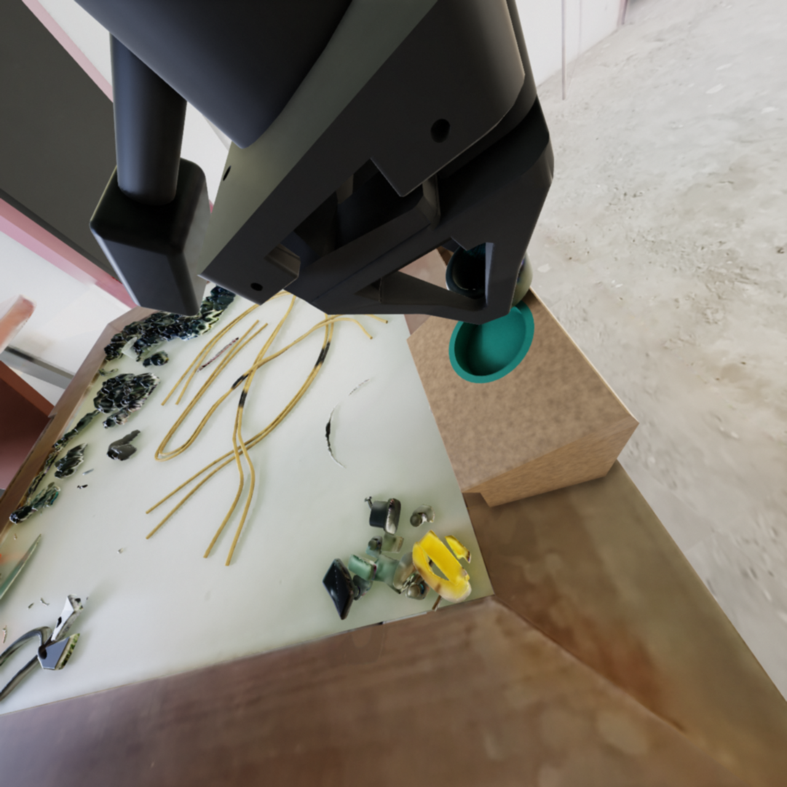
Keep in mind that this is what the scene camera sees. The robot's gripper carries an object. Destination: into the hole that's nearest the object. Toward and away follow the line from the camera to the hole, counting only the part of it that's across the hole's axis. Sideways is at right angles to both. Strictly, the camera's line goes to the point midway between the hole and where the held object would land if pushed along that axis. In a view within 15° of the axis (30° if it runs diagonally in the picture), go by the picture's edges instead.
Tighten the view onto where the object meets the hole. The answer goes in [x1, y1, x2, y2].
[320, 170, 630, 480]
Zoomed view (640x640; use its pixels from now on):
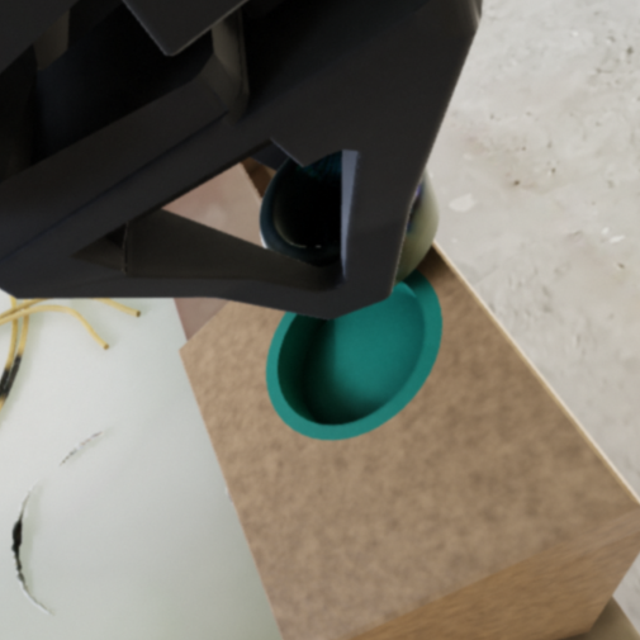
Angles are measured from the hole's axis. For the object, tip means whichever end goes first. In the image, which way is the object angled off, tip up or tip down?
Tip down
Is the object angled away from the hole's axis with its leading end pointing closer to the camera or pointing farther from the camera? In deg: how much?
6° farther
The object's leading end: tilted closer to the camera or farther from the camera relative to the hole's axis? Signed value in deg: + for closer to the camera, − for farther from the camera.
-6
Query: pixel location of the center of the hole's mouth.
[344, 348]
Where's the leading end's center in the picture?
[356, 237]
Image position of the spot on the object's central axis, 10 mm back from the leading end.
[342, 212]
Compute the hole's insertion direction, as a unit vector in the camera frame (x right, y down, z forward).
[0.72, 0.22, 0.65]
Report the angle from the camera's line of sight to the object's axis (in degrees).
39
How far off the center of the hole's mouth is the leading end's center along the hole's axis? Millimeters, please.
5.2 mm
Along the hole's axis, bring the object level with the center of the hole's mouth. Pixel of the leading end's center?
[367, 248]
